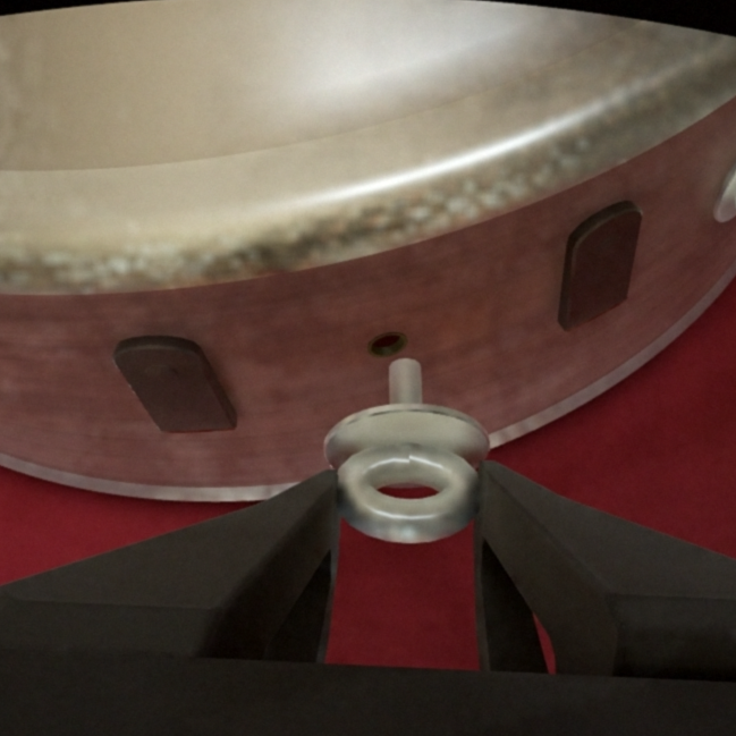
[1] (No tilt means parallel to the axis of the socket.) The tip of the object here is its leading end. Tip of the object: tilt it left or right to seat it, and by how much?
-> Left by 12°
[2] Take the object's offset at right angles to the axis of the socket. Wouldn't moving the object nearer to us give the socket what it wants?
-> No
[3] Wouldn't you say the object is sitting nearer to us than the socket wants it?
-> Yes
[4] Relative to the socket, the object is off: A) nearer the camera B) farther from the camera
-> A
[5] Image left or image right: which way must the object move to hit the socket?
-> Image left
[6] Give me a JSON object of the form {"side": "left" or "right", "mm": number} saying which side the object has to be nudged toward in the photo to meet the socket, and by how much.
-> {"side": "left", "mm": 2}
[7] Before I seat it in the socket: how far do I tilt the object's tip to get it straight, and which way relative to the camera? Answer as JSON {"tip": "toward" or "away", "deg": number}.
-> {"tip": "toward", "deg": 3}
